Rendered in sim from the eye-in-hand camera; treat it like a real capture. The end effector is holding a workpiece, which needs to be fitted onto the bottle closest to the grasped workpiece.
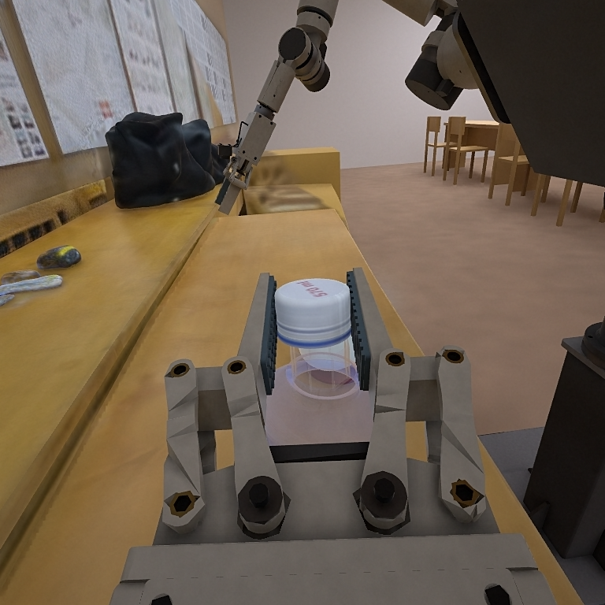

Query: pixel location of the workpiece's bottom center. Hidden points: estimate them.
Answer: (314, 331)
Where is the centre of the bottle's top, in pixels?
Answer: (318, 341)
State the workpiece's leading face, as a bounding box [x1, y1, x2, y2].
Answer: [277, 317, 351, 349]
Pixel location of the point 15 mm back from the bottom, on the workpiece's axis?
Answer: (312, 301)
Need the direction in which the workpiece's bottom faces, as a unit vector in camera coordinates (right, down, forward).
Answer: [0.07, 0.94, 0.35]
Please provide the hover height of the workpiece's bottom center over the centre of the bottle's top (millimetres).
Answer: 3.7 mm
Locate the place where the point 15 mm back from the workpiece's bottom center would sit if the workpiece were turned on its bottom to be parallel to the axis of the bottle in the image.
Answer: (312, 302)
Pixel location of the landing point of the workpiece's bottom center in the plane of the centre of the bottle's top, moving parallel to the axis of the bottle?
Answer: (314, 338)
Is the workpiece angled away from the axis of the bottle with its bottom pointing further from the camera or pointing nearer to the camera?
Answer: Nearer
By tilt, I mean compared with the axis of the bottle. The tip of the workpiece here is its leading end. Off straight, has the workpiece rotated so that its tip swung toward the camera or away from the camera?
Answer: Toward the camera
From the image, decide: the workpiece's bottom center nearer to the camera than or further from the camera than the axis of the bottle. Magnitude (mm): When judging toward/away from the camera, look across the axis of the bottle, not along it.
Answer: Further, 2.9 mm
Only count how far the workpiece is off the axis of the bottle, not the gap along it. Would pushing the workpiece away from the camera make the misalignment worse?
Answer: Yes
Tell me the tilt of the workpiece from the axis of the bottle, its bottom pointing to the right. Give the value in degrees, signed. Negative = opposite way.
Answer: 0
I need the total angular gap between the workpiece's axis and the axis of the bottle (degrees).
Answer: 7 deg
